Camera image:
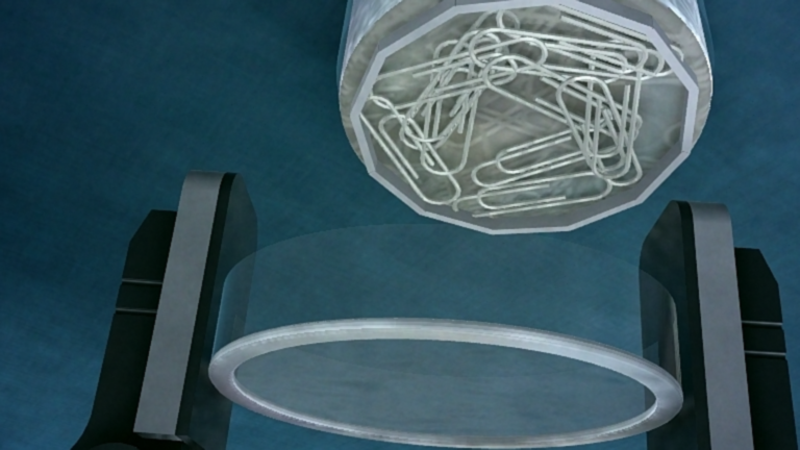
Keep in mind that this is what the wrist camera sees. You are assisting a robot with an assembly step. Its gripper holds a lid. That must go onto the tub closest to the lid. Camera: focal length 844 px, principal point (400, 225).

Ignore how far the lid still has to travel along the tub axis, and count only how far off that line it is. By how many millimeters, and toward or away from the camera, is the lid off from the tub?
2 mm away from the camera.

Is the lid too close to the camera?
No.

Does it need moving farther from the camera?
No.

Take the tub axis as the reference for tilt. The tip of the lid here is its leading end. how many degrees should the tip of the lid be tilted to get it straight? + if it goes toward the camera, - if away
-11.7°

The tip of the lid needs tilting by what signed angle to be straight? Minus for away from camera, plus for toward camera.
-11.7°

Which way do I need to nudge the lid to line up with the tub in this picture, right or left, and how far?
Right, 11 mm

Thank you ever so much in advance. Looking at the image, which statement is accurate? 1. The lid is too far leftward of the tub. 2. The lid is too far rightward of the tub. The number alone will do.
1

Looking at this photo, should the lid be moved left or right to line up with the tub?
It should be moved right.
